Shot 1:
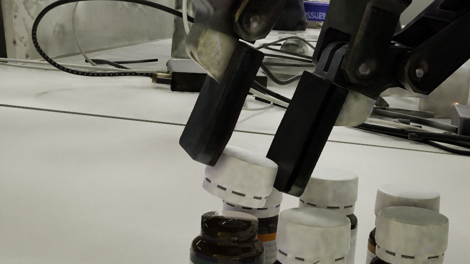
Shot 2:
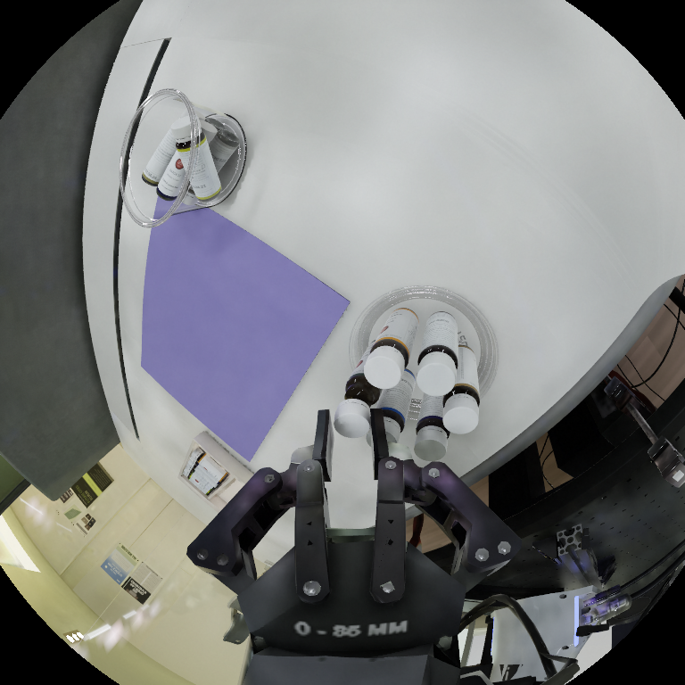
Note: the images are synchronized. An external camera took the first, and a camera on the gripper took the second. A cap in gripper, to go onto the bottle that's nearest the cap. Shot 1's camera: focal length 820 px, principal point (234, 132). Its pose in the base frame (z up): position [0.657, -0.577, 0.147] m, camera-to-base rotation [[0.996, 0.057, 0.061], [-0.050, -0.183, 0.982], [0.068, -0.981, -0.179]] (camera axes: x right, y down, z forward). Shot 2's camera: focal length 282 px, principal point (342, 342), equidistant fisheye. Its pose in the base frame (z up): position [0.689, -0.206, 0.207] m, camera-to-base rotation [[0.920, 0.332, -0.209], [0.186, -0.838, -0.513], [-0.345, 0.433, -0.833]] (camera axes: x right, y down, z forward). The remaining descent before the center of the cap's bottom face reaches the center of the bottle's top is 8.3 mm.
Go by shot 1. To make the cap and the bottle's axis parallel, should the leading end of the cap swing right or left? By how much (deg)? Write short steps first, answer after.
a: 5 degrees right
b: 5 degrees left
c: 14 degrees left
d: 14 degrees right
Leading end at (233, 195)
10 mm back along its center line: (243, 165)
If it were straight, that would be at (235, 164)
The difference has a component of 7.8 px right
At about 3.2 px/mm, that's 7.8 / 3.2 = 2.4 mm
Its back end leans asin(2.4 / 10) = 14° that way, so its leading end points left
Answer: d
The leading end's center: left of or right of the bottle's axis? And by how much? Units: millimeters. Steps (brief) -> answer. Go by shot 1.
Leading end at (233, 195), bottle at (229, 218)
Gap along the axis ≈ 8.3 mm
Pushed straight on, it lands at (231, 220)
Its miss has a component of 1.6 px right
Scale that way ≈ 3.15 px/mm
Offset = 1.6 / 3.15 = 0.5 mm
Answer: 0.5 mm right
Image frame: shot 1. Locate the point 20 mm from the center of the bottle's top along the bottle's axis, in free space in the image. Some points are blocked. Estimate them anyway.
(234, 157)
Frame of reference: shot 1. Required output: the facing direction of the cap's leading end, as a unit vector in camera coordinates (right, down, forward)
[-0.31, 0.94, 0.15]
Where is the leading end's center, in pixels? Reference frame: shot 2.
(353, 411)
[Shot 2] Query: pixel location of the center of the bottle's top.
(357, 400)
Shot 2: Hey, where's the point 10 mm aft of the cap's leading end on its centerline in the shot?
(352, 422)
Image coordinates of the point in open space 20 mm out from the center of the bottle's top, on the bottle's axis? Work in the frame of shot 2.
(347, 420)
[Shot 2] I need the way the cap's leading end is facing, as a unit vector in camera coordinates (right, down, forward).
[0.11, -0.49, 0.86]
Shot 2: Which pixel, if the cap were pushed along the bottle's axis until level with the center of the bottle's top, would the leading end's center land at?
(357, 403)
